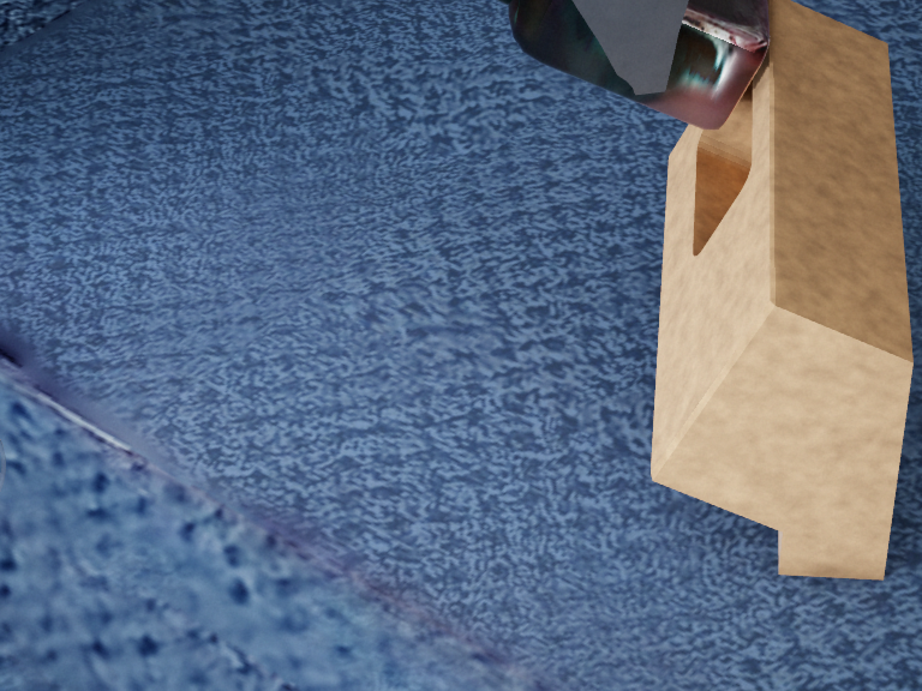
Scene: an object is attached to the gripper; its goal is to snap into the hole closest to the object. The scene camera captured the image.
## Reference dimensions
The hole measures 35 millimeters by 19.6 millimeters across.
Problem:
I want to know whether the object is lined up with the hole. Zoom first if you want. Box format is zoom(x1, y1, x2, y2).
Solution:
zoom(482, 0, 922, 440)
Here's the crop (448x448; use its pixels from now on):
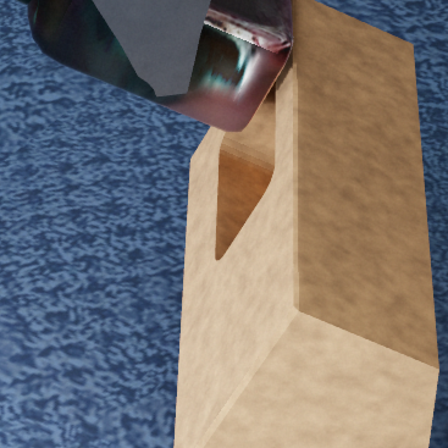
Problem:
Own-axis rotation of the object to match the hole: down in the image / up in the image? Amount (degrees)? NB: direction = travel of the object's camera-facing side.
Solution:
2° down
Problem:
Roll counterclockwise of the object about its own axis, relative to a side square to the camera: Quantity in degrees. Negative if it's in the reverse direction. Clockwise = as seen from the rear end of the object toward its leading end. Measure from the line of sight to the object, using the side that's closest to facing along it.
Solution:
-27
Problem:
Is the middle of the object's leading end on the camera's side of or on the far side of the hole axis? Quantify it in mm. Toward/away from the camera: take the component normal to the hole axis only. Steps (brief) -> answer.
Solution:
Leading end at (265, 45), hole at (245, 158)
Gap along the axis ≈ 1.3 mm
Pushed straight in, it lands at (272, 48)
Its miss has a component of 19.9 px away from the camera
Scale that way ≈ 1.58 px/mm
Offset = 19.9 / 1.58 = 12.6 mm
Answer: 12.6 mm to the far side
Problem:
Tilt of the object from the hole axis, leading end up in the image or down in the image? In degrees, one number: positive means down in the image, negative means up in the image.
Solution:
-1
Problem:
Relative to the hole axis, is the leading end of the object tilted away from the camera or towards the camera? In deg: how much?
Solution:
1° away
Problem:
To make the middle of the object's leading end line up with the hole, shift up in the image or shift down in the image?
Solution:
down
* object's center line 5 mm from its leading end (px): (237, 33)
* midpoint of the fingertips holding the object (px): (166, 28)
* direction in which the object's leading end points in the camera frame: [0.92, 0.35, 0.19]
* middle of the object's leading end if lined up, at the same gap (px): (238, 154)
